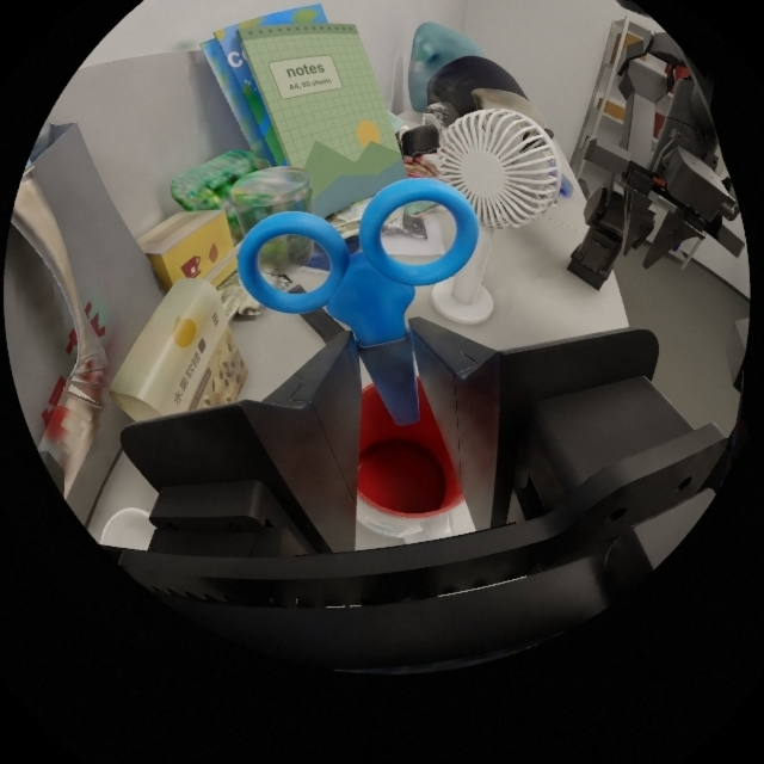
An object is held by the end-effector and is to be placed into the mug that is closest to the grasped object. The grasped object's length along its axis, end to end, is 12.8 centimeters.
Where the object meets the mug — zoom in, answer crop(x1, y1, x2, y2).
crop(200, 230, 540, 570)
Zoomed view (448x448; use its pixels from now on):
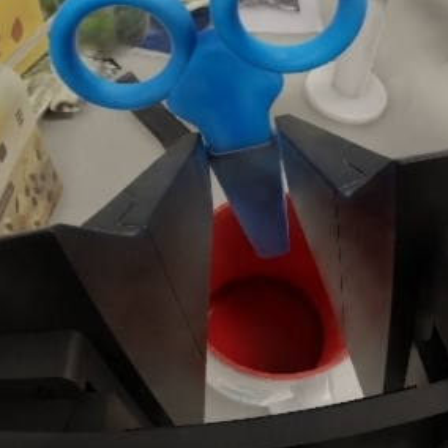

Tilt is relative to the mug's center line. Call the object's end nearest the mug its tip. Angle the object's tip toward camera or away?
toward

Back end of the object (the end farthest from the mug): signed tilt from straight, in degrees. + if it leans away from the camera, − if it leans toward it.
-7°

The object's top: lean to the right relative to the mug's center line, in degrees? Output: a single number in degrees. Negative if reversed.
-12

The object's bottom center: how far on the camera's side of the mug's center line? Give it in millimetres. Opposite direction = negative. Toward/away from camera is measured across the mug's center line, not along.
-9.7

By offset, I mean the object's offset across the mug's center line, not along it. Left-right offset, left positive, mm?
5.8 mm

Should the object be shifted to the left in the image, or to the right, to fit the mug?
It should be shifted to the right.
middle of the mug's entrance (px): x=281, y=277
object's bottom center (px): x=273, y=251
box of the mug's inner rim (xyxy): [182, 195, 375, 374]
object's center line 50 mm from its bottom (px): x=254, y=185
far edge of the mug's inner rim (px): x=304, y=198
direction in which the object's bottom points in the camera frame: [0.19, 0.50, 0.85]
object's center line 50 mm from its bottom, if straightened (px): x=293, y=178
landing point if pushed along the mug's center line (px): x=273, y=251
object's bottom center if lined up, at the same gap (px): x=281, y=276
